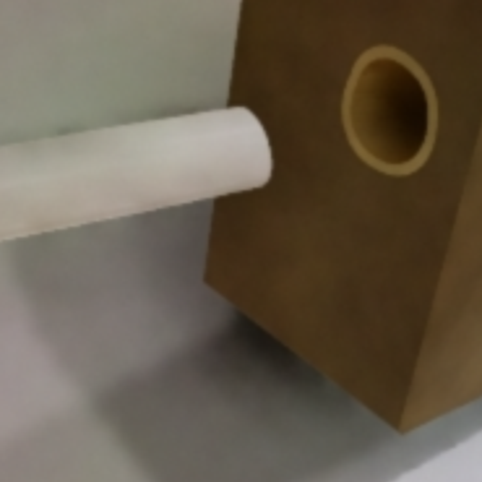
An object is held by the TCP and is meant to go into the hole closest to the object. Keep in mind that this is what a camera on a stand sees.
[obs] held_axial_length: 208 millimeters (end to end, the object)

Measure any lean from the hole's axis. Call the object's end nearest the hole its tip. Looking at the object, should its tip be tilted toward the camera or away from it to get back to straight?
away

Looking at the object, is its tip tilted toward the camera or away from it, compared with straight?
toward

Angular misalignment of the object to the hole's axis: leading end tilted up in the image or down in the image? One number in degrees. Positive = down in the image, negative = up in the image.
-4

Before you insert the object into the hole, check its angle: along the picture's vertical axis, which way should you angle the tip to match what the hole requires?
Down

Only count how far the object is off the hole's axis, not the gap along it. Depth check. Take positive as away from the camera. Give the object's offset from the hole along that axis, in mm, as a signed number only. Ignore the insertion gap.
+3

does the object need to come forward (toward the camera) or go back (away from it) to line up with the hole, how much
forward, 3 mm

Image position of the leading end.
(248, 147)

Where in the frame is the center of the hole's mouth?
(387, 112)

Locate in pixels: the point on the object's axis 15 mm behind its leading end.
(96, 175)

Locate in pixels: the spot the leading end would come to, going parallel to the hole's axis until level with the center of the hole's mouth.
(371, 133)
